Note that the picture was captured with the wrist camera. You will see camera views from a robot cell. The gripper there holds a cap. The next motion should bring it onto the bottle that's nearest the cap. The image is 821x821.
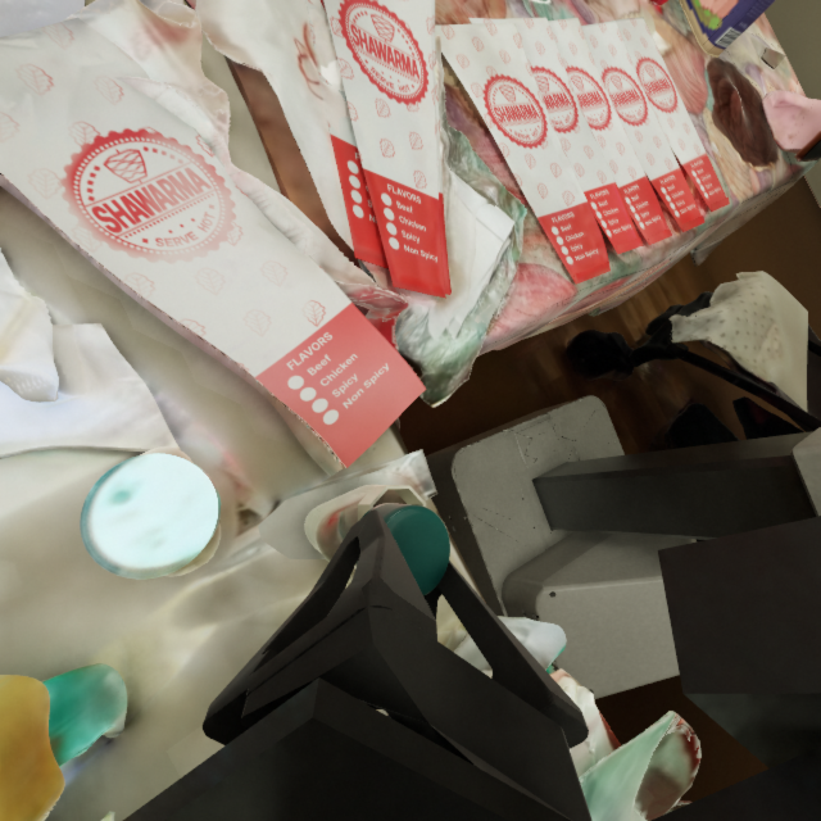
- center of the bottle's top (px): (399, 516)
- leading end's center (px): (388, 544)
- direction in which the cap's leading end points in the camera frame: [-0.52, 0.14, 0.84]
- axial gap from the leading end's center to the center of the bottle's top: 4.9 mm
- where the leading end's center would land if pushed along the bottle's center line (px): (384, 543)
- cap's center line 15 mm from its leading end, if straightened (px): (402, 547)
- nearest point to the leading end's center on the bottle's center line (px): (403, 517)

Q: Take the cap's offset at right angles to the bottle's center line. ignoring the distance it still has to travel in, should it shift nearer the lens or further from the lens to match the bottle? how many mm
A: further from the lens, 5.2 mm

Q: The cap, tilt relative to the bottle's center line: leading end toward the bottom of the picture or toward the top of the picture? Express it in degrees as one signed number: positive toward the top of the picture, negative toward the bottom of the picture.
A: 2

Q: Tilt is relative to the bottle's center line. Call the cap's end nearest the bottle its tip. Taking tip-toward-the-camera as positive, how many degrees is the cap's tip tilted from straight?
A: 7 degrees
